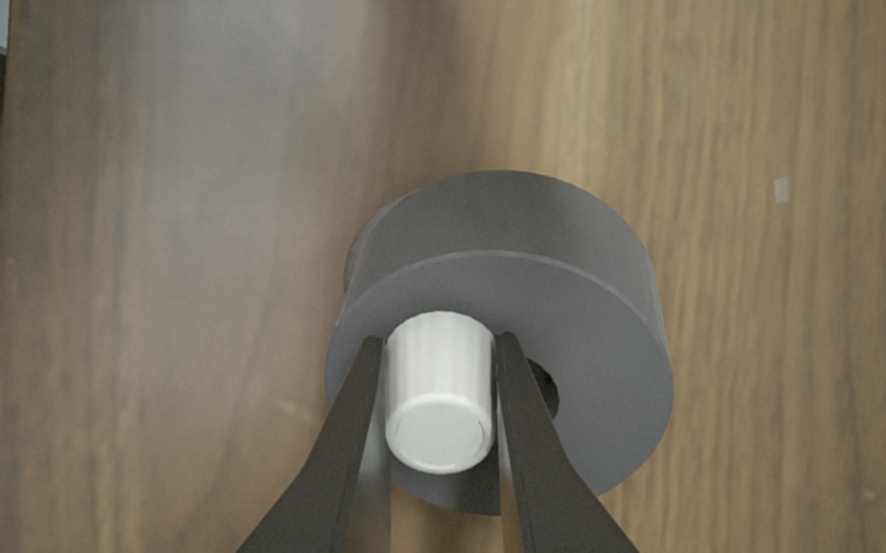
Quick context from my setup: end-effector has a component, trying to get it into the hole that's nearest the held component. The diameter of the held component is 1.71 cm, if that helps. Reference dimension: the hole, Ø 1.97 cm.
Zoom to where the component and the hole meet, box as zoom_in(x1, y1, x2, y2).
zoom_in(190, 110, 580, 500)
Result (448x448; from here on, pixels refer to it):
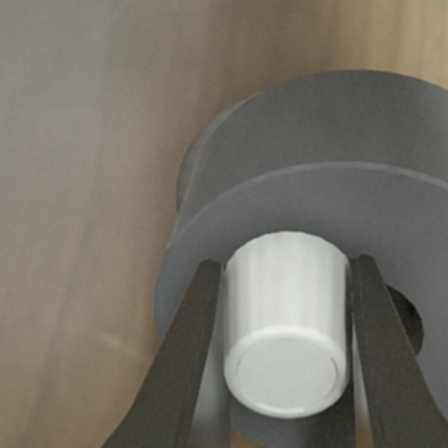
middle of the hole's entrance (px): (350, 332)
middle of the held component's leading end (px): (289, 282)
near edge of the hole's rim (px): (358, 276)
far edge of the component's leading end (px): (284, 332)
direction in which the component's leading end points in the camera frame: [0.01, -0.56, 0.83]
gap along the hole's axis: 0.0020 m
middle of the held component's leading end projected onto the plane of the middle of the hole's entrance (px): (290, 273)
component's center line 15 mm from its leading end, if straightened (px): (275, 362)

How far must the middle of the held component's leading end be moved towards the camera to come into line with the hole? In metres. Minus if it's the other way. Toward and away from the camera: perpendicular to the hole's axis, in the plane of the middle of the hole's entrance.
-0.0091

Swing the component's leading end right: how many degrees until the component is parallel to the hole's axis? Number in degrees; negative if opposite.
5

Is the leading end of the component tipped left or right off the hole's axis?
left

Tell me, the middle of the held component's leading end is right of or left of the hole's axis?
left

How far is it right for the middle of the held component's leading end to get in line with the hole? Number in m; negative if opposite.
0.0088
